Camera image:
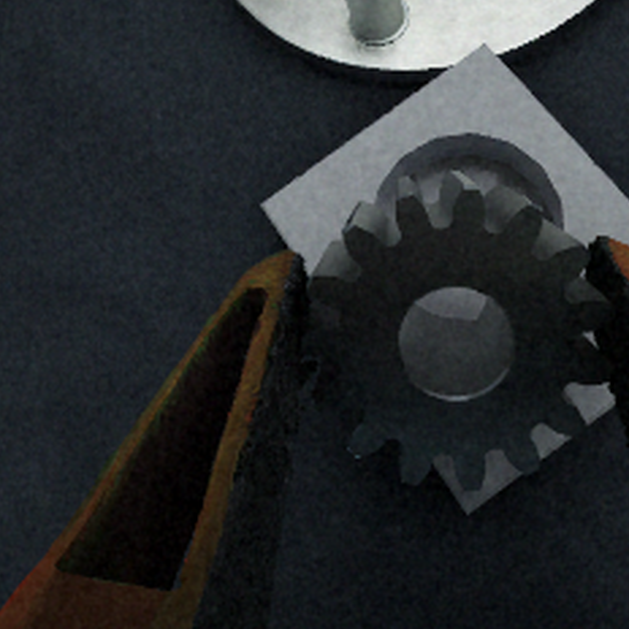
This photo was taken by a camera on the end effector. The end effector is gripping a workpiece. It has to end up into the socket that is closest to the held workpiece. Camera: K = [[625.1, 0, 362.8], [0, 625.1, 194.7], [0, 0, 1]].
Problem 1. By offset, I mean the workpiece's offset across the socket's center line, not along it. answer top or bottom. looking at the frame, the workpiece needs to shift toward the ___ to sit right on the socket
top

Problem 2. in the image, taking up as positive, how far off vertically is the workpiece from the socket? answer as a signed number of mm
-19.4 mm

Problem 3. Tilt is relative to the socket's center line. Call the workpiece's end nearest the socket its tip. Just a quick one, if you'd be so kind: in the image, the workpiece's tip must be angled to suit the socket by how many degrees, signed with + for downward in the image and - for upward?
+23°

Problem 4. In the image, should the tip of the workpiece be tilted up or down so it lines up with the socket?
down

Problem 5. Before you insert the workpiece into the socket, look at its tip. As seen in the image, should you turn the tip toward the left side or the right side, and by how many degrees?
The right side, 6 degrees

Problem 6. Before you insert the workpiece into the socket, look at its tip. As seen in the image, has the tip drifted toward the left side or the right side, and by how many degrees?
The left side, 6 degrees

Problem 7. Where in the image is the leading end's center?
(442, 292)

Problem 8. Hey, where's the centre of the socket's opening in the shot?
(465, 222)

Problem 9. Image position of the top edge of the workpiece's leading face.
(440, 170)

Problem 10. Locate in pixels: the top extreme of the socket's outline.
(460, 133)

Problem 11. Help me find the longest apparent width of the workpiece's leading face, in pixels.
245

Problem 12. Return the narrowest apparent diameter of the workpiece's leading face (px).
236

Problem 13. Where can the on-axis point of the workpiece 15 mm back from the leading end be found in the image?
(449, 319)

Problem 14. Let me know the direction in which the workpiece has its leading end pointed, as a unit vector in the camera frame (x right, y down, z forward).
[0.05, -0.11, 0.99]

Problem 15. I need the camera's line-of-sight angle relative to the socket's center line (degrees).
13

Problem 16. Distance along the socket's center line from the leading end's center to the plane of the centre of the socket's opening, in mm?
Can't tell exactly from nearly end-on: about 21 to 36 mm. A side view would help.

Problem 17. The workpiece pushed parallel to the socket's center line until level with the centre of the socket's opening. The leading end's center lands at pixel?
(448, 309)

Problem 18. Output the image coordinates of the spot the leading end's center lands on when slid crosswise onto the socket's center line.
(462, 184)
